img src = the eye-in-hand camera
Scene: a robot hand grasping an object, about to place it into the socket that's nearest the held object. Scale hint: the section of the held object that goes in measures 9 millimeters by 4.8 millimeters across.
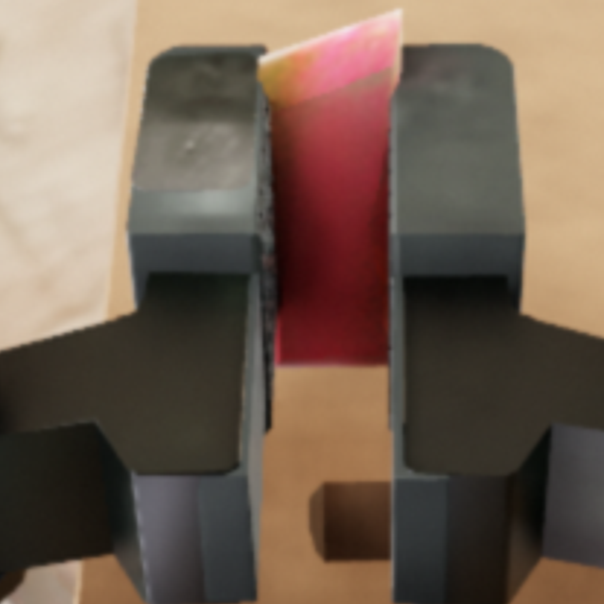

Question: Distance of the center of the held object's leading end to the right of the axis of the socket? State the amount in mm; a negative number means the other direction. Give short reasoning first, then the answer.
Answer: Leading end at (334, 358), socket at (392, 520)
Gap along the axis ≈ 11.7 mm
Pushed straight in, it lands at (336, 476)
Its miss has a component of 56.4 px to the left
Scale that way ≈ 13.77 px/mm
Offset = 56.4 / 13.77 = 4.1 mm
So: -4.1
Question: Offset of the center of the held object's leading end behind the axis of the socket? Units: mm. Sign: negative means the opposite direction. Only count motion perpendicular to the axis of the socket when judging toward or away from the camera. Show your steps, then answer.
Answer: Leading end at (334, 358), socket at (392, 520)
Gap along the axis ≈ 11.7 mm
Pushed straight in, it lands at (336, 476)
Its miss has a component of 43.2 px away from the viewer
Scale that way ≈ 9.92 px/mm
Offset = 43.2 / 9.92 = 4.4 mm
So: 4.4
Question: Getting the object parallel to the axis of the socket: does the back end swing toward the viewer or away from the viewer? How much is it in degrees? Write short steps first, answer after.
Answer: If it were straight, the object would be seen about 48° from end-on
It's seen about 51° from end-on
Its back end leans 51 - 48 = 3° away from the viewer, so its leading end points toward the viewer
So: 3 degrees toward
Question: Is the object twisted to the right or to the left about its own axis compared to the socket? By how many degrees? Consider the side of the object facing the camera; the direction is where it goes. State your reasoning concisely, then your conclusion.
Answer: Across its leading end, its midline runs from (272, 358) to (396, 358)
Matched to the socket, that would run from (272, 359) to (396, 356)
So it's rolled about 2° to the left
So: 2 degrees left
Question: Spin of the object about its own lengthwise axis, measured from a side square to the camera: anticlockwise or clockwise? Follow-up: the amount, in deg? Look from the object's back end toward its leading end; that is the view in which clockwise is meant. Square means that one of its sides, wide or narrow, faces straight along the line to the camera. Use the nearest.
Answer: 2 degrees clockwise
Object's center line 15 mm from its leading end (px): (330, 182)
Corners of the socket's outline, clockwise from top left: (308, 482), (472, 479), (480, 559), (309, 562)
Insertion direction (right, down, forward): [0.03, 0.78, 0.62]
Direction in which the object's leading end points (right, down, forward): [0.03, 0.81, 0.59]
